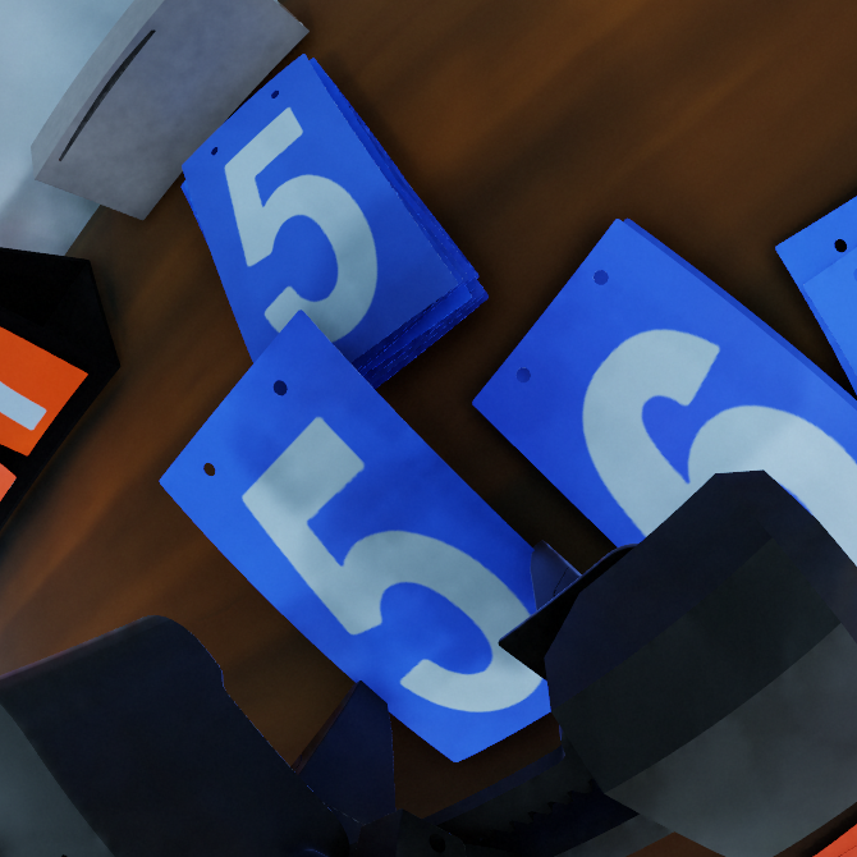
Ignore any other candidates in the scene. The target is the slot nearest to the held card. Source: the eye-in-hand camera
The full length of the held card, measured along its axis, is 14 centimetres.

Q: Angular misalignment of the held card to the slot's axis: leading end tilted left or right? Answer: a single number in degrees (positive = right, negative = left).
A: -19
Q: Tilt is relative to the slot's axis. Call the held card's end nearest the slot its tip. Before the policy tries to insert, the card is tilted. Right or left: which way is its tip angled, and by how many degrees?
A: Left, 19 degrees
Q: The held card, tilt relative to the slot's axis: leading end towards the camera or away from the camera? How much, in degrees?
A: Towards, 13 degrees
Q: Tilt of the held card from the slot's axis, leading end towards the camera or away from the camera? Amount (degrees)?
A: Towards, 13 degrees
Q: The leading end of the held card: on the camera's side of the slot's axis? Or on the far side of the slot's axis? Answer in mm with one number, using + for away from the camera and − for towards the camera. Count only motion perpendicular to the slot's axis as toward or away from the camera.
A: 9.1
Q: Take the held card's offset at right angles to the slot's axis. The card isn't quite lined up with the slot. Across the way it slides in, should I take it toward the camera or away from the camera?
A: toward
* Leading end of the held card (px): (217, 402)
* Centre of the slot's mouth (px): (101, 96)
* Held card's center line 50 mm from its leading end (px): (334, 524)
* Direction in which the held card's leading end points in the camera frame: [-0.71, -0.70, 0.09]
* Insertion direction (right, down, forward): [-0.48, -0.77, 0.41]
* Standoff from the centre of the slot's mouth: 174.7 mm
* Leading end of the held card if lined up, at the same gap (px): (204, 391)
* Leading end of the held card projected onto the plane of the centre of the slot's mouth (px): (110, 109)
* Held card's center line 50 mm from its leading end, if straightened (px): (286, 552)
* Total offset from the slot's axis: 9.4 mm
